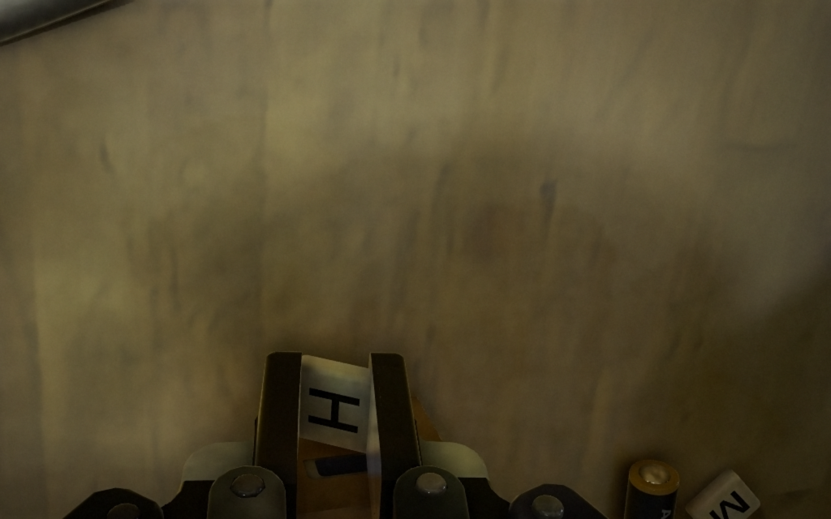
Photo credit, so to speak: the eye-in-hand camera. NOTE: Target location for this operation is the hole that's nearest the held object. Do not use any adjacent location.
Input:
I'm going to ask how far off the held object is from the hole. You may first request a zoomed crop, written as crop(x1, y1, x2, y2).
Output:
crop(160, 279, 400, 519)
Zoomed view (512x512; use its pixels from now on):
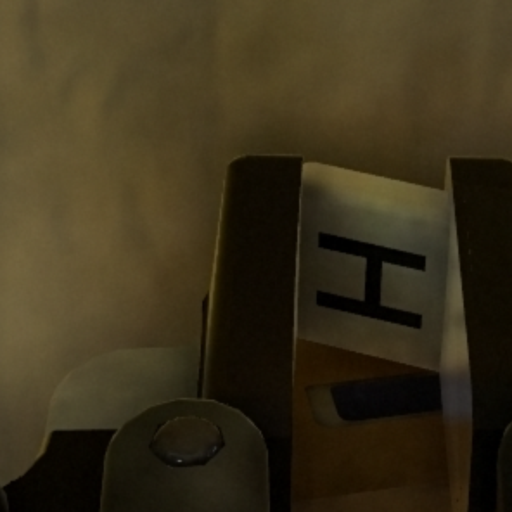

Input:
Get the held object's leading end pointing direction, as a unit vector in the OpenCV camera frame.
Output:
[-0.09, 0.90, 0.43]

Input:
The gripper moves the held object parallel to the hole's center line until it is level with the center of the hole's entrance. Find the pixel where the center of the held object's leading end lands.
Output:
x=370, y=390

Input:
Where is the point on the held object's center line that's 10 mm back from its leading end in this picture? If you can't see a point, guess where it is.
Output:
x=376, y=265

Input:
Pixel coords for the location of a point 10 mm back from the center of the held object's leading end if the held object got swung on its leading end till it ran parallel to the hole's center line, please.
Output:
x=376, y=262

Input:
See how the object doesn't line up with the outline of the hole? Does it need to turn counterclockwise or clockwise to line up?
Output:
counterclockwise

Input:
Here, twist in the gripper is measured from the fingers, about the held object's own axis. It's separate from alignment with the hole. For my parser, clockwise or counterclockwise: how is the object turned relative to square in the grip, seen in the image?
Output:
clockwise

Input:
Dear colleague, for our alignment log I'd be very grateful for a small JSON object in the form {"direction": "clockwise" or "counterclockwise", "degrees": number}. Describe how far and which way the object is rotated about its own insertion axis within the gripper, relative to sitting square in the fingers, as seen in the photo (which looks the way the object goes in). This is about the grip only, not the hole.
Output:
{"direction": "clockwise", "degrees": 21}

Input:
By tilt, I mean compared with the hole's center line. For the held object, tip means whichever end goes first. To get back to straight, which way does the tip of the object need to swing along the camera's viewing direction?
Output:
Toward the camera

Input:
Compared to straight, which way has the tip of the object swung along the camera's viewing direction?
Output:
Away from the camera

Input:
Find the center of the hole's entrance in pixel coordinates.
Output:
x=431, y=393

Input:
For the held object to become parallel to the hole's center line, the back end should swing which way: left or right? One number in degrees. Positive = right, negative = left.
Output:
0

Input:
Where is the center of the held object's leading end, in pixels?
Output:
x=372, y=345

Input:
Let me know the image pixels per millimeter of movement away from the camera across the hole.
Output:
5.8
